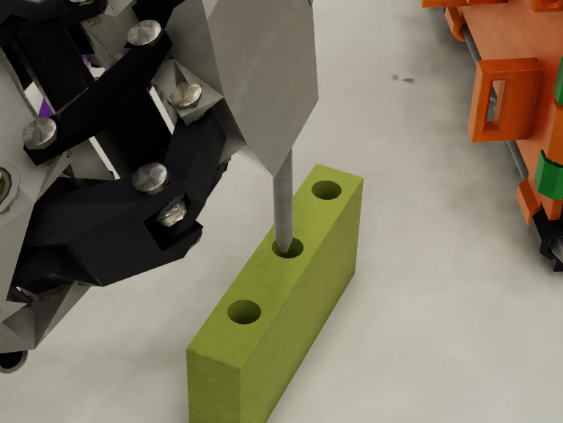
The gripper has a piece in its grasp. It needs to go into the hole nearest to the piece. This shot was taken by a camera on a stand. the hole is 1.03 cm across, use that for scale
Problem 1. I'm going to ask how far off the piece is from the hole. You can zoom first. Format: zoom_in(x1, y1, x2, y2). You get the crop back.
zoom_in(200, 170, 370, 340)
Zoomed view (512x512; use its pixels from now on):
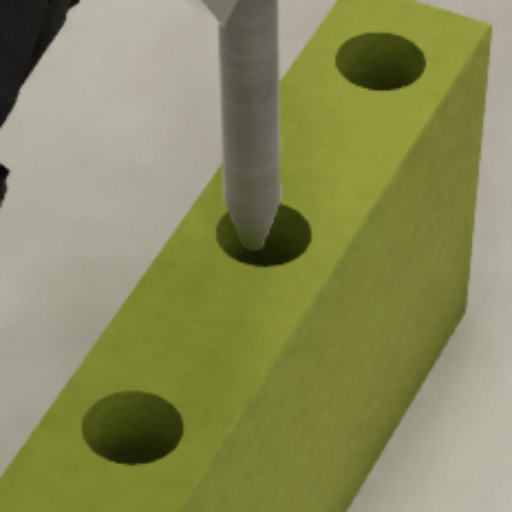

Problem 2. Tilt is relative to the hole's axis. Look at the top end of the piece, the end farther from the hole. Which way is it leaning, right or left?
Left

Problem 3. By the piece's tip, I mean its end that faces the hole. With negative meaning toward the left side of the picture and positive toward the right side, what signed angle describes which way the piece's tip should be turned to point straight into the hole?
-2°

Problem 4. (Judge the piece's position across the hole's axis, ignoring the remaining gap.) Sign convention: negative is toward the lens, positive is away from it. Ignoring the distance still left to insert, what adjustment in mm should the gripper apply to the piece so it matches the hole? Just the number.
7.9

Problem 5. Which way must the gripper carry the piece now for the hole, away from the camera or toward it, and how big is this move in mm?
Away from the camera, 7.9 mm.

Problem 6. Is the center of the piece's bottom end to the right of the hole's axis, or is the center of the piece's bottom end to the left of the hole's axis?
left

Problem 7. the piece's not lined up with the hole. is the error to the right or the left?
to the left
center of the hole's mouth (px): [263, 233]
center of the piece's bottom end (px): [253, 245]
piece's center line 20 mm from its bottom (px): [250, 102]
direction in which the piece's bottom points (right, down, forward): [0.02, 0.74, 0.67]
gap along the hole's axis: 5.7 mm
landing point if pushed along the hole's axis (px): [252, 284]
